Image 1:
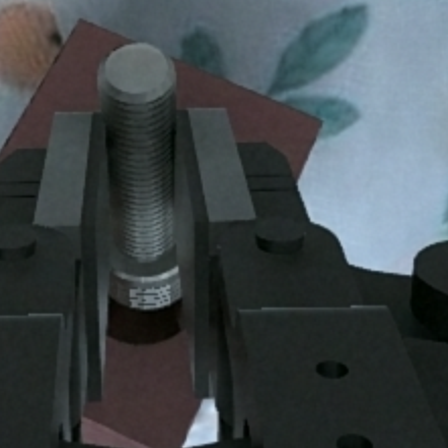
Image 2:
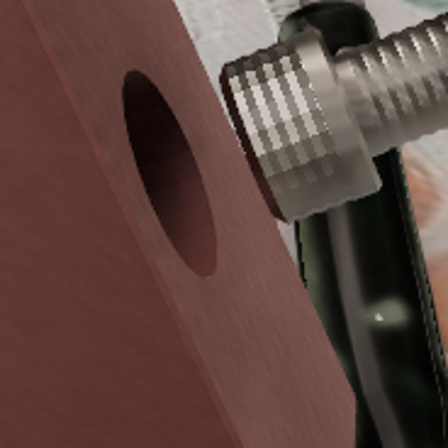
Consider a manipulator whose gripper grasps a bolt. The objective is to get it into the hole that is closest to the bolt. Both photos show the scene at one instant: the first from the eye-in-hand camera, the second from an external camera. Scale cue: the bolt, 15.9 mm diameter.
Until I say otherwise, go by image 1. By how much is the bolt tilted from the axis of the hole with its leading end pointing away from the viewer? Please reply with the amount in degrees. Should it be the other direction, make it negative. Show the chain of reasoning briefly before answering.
Leading end at [146, 266]
30 mm back along its center line: [140, 158]
If it were straight, that would be at [166, 174]
The difference has a component of 11.4 px away from the viewer
At about 6.41 px/mm, that's 11.4 / 6.41 = 1.8 mm
Its back end leans asin(1.8 / 30) = 3° that way, so its leading end points toward the viewer
Answer: -3
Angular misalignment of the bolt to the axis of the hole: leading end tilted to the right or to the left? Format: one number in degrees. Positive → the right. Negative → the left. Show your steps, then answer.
Leading end at [146, 266]
30 mm back along its center line: [140, 158]
If it were straight, that would be at [166, 174]
The difference has a component of 29.0 px to the left
At about 7.36 px/mm, that's 29.0 / 7.36 = 3.9 mm
Its back end leans asin(3.9 / 30) = 7° that way, so its leading end points to the right
Answer: 7
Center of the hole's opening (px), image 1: [138, 284]
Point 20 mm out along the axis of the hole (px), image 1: [150, 230]
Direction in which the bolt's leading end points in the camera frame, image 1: [0.05, 0.57, 0.82]
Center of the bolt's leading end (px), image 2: [247, 146]
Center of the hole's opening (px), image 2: [171, 173]
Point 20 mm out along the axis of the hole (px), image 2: [374, 98]
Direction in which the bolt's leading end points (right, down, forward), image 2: [-0.90, 0.37, 0.23]
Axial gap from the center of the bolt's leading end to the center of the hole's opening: 7.8 mm
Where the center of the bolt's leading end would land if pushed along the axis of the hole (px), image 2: [170, 175]
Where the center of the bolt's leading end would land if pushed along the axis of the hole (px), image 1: [142, 286]
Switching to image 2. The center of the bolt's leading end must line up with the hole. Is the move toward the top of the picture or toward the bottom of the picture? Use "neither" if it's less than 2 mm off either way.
neither
